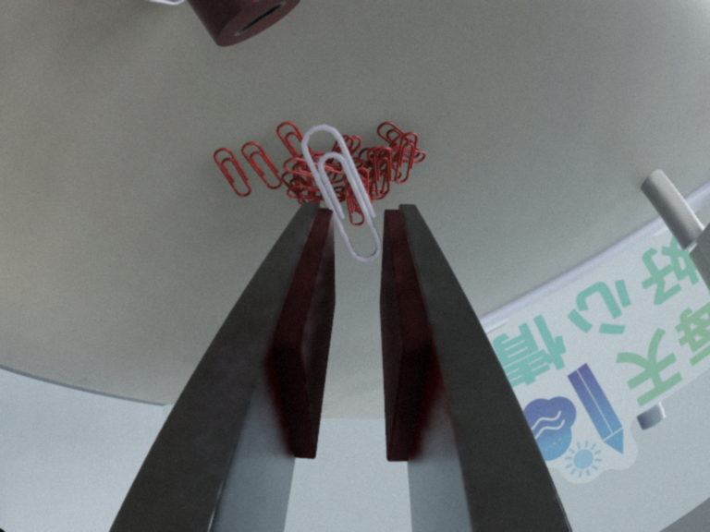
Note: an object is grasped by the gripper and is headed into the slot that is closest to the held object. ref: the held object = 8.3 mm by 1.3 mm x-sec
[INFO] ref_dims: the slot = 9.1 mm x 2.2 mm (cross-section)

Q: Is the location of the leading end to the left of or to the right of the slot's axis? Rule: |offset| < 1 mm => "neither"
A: left
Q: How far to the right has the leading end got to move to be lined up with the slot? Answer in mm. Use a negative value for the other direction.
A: 2.4
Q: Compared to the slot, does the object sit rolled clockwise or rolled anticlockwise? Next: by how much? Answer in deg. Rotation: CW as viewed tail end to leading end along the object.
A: 0°
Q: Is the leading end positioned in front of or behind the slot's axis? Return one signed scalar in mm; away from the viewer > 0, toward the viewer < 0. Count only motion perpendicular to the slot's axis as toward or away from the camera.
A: 3.0
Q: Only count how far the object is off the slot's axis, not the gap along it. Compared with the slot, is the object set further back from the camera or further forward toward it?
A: Further back
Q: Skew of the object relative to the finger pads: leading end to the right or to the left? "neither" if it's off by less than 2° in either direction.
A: left
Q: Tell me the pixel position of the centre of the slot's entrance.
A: (259, 18)
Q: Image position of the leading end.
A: (313, 125)
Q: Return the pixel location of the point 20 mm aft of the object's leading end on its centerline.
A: (355, 217)
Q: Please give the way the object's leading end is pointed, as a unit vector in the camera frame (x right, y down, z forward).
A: [-0.39, -0.82, -0.42]
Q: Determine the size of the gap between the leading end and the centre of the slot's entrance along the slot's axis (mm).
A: 22.5 mm
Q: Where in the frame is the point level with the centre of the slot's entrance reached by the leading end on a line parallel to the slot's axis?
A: (250, 29)
